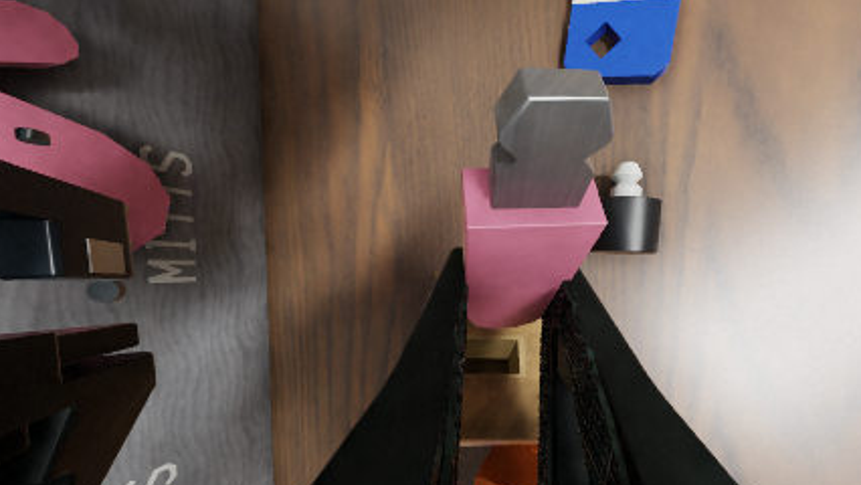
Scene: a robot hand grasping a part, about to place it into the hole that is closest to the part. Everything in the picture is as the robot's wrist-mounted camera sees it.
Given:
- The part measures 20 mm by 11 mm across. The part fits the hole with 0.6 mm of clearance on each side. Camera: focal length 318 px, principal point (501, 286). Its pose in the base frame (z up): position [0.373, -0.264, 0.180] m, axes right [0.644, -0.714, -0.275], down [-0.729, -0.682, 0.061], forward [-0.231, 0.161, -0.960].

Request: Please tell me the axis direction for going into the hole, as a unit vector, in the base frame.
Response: [-0.63, -0.10, -0.77]

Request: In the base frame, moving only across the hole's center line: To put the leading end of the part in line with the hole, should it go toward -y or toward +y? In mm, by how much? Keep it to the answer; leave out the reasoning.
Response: -y, 1.9 mm

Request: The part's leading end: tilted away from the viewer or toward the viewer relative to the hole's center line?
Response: away

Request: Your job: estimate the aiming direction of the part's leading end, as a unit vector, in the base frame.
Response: [-0.59, -0.08, -0.80]

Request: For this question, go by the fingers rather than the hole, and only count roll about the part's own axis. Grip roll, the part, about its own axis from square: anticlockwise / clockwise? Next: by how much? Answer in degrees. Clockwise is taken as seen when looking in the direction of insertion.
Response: anticlockwise, 8°

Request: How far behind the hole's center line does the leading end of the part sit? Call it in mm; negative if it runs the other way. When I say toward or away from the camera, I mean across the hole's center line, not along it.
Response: 3.6

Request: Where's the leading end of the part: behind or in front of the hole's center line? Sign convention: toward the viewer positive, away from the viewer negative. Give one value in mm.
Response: -3.6

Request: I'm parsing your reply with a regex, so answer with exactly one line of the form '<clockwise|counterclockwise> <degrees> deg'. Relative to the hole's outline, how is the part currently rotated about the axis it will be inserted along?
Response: counterclockwise 5 deg

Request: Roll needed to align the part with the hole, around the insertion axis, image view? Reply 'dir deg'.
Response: cw 5

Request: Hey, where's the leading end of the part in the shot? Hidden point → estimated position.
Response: (502, 308)

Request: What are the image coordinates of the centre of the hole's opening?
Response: (488, 356)

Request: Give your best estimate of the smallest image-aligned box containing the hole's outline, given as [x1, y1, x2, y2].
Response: [457, 338, 520, 373]

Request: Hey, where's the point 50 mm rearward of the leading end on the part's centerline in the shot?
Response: (544, 155)

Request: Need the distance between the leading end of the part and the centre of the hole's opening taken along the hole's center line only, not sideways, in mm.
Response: 31.0 mm
